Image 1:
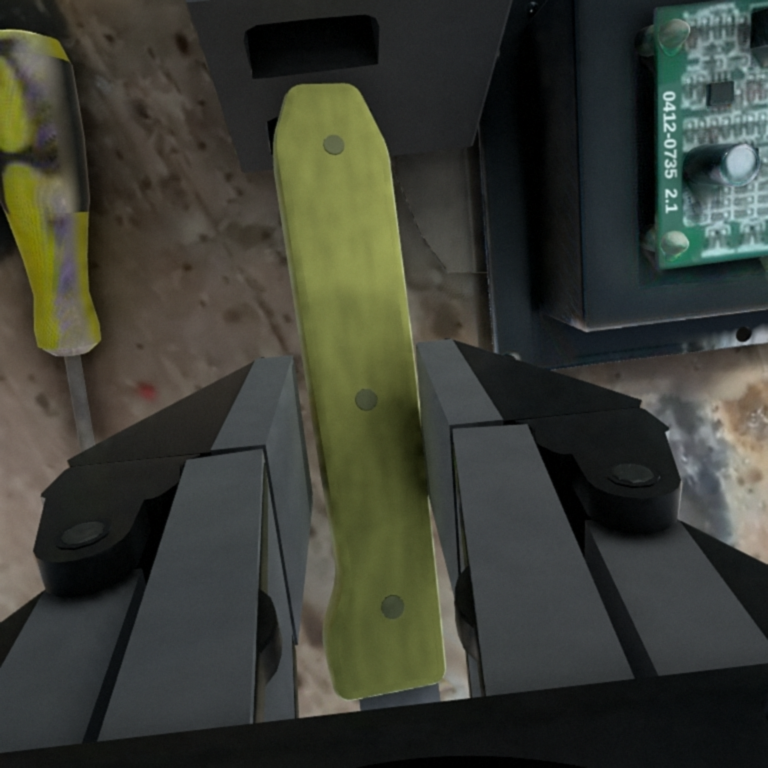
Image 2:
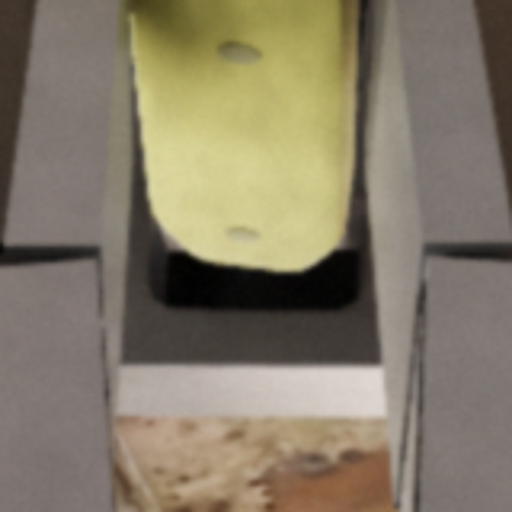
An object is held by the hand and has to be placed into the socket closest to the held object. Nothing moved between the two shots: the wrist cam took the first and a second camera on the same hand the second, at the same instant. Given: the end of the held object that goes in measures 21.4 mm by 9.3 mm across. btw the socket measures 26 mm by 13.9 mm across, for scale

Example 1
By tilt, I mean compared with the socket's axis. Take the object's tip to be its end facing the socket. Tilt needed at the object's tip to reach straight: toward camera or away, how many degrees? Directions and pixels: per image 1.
Away, 7°
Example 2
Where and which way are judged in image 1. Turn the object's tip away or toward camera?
away
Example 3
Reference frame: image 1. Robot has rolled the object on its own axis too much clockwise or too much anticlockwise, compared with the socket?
clockwise
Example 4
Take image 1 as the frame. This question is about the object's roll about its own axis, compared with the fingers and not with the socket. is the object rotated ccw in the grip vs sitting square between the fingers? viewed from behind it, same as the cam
no
